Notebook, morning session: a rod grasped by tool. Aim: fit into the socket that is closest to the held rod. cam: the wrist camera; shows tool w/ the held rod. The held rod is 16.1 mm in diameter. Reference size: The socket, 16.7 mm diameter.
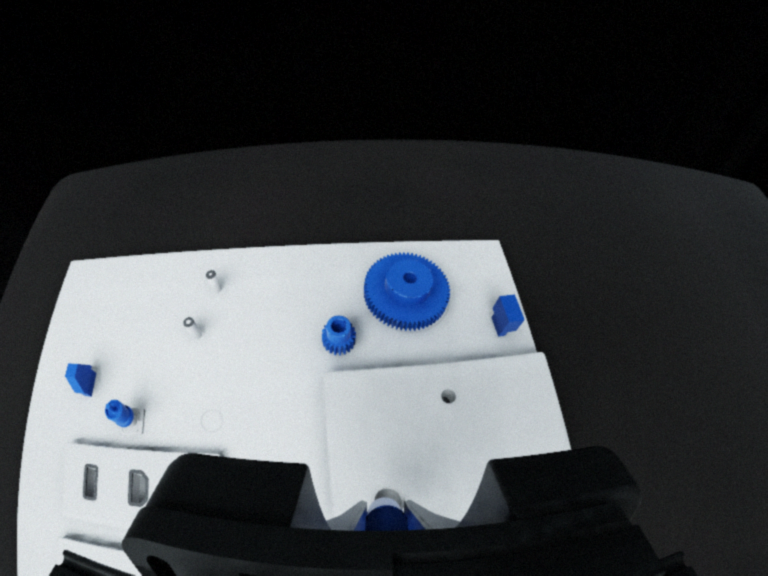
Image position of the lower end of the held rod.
[384, 513]
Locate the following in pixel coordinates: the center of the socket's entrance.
[389, 501]
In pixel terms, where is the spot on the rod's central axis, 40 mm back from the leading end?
[386, 523]
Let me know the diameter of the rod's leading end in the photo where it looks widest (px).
33 px
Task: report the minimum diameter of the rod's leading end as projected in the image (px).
31 px
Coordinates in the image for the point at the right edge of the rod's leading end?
[401, 513]
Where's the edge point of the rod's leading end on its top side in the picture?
[384, 497]
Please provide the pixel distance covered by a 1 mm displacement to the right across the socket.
1.8
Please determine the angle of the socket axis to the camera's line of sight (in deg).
6.8°
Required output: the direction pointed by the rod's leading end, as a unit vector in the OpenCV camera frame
[-0.01, 0.46, 0.89]
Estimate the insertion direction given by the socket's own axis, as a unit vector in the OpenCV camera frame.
[-0.09, 0.56, 0.82]
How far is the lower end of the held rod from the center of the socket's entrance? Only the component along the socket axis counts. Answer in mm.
Hard to tell from nearly end-on: probably 6 to 29 mm. A side view would settle it.
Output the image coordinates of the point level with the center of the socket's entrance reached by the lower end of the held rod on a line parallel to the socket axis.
[380, 513]
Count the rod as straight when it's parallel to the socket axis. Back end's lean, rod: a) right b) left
b
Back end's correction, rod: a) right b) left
a
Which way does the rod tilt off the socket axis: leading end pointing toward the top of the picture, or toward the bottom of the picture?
up
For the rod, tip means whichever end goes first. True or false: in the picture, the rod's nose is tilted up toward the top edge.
True
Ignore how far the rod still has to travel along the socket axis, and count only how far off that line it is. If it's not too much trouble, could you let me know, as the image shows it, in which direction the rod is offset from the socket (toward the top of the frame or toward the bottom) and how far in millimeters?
Toward the bottom of the frame, 7.3 mm
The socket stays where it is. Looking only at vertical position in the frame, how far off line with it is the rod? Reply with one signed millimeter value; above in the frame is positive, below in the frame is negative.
-7.3 mm
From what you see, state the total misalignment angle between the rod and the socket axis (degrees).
8.2°
